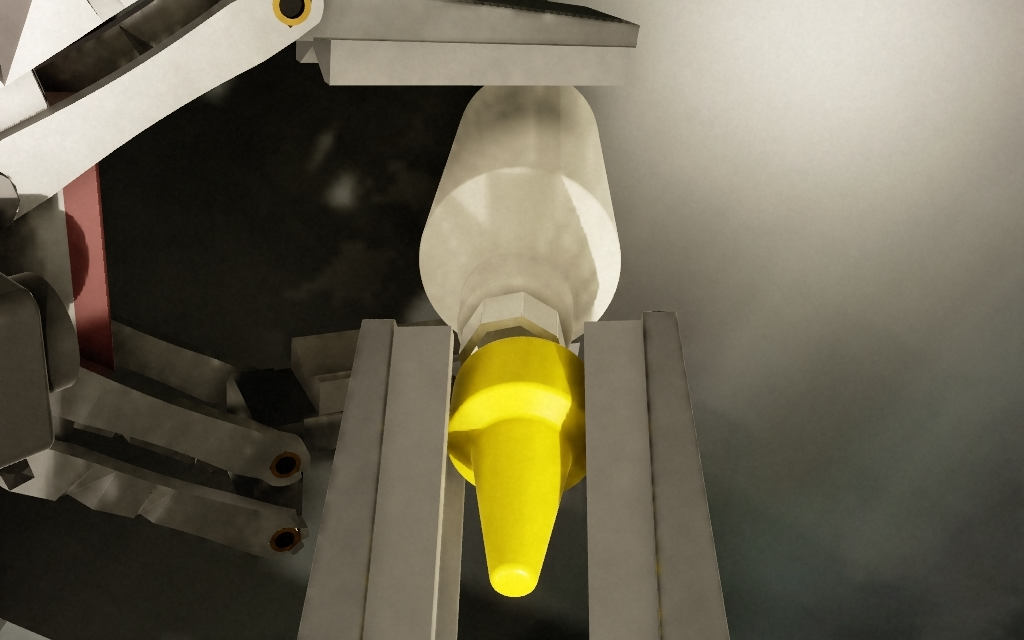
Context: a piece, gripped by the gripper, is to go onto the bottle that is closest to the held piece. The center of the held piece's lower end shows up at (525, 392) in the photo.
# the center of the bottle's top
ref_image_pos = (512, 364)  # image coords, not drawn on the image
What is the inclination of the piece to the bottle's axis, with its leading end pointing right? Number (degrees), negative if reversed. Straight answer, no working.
+1
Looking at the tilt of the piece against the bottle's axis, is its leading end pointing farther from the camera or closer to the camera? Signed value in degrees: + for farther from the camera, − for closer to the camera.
-7
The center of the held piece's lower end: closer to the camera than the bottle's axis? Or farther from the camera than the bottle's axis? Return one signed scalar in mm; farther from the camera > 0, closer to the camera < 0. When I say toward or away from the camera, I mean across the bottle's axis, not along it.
+2.3
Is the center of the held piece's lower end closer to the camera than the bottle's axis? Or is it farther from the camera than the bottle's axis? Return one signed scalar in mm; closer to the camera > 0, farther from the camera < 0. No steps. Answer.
-2.3
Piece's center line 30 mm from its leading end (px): (515, 556)
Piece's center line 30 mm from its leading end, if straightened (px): (519, 532)
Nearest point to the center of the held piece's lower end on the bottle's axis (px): (511, 377)
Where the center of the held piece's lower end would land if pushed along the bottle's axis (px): (525, 379)
